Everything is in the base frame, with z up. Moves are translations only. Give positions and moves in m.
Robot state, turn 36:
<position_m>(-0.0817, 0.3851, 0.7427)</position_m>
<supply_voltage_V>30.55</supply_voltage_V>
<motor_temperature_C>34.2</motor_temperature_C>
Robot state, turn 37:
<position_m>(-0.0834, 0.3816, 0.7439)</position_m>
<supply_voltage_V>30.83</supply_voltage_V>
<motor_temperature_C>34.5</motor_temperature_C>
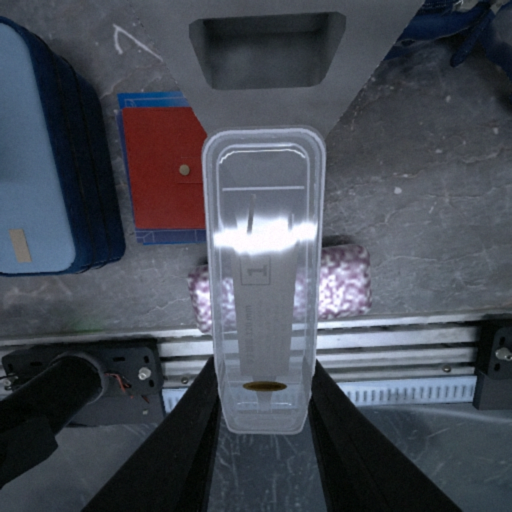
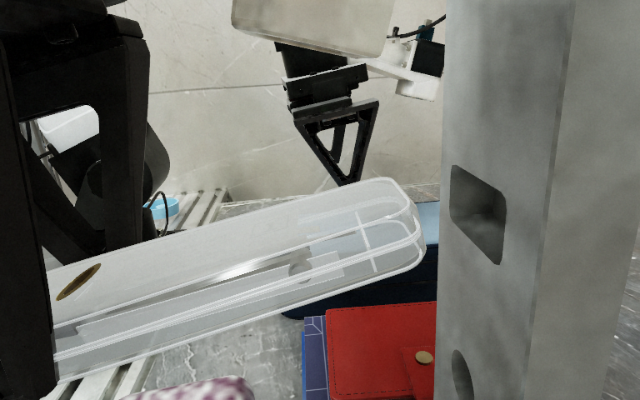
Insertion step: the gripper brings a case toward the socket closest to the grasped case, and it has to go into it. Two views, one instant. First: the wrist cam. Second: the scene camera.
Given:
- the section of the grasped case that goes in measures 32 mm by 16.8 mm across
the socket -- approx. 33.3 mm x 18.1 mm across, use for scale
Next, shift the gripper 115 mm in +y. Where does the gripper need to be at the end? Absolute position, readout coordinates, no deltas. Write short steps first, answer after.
Now at (-0.0834, 0.3816, 0.7439)
Move by (0.0000, 0.1150, 0.0000)
x: -0.0834 + 0.0000 = -0.0834
y: 0.3816 + 0.1150 = 0.4966
z: 0.7439 + 0.0000 = 0.7439
Final answer: (-0.0834, 0.4966, 0.7439)
